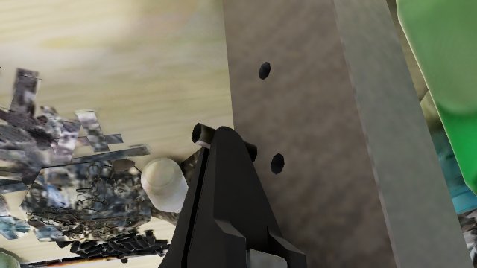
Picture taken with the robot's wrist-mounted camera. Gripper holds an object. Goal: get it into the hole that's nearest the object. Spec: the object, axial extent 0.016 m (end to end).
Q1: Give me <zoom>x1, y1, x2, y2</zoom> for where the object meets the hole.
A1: <zoom>170, 80, 340, 250</zoom>
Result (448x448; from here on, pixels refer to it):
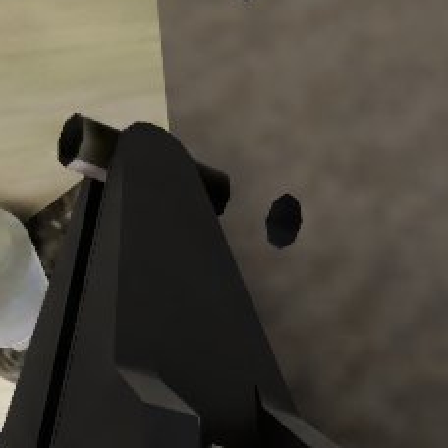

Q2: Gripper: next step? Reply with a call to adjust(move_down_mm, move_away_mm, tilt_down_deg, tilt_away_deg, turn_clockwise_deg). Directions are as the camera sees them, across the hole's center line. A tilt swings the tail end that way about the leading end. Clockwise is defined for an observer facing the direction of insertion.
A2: adjust(0.0, 2.6, -1, -5, 0)

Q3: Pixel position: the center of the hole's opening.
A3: (283, 221)

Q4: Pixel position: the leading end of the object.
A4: (216, 195)

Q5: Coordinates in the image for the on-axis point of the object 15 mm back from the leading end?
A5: (83, 145)

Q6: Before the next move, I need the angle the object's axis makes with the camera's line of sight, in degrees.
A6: 57.3°

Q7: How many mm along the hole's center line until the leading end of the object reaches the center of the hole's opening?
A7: 11 mm

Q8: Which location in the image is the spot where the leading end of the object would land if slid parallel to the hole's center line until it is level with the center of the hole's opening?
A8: (299, 227)

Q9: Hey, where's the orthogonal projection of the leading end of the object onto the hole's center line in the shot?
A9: (201, 189)
